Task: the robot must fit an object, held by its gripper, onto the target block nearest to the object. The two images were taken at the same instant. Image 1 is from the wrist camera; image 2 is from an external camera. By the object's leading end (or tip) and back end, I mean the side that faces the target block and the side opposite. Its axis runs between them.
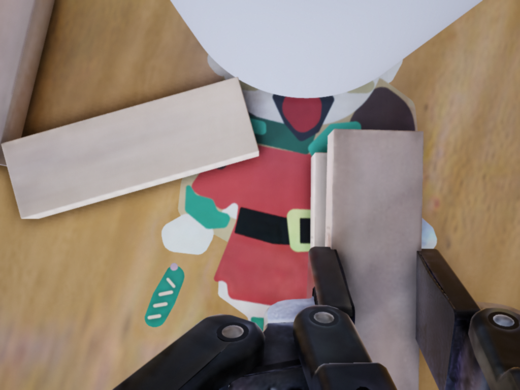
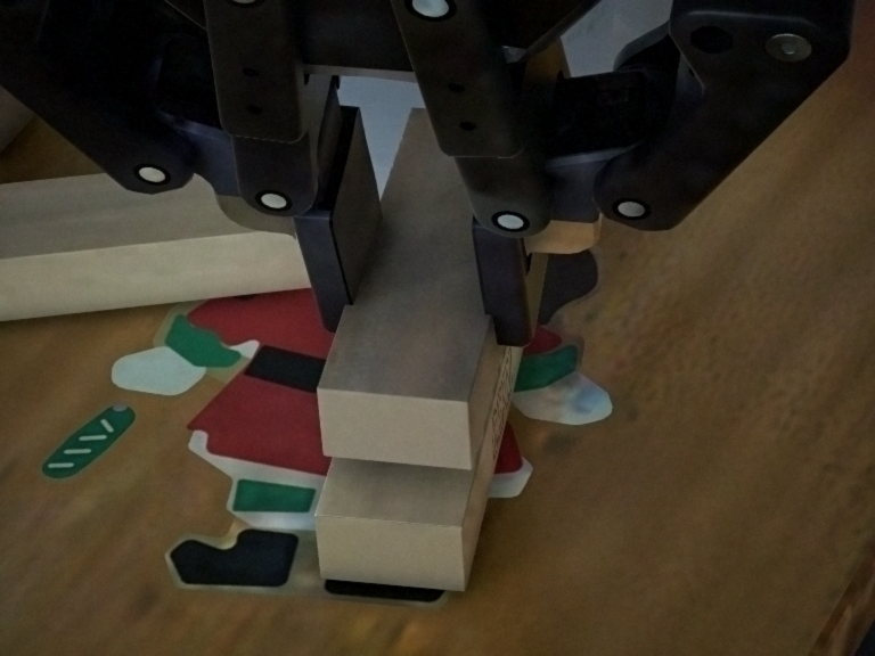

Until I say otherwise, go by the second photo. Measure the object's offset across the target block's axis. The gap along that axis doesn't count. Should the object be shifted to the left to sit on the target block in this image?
Yes

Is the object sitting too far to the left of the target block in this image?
No

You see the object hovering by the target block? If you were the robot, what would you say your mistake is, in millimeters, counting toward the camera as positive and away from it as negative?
-3 mm

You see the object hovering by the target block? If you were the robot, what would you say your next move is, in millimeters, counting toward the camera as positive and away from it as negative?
+3 mm

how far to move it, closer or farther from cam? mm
closer, 3 mm
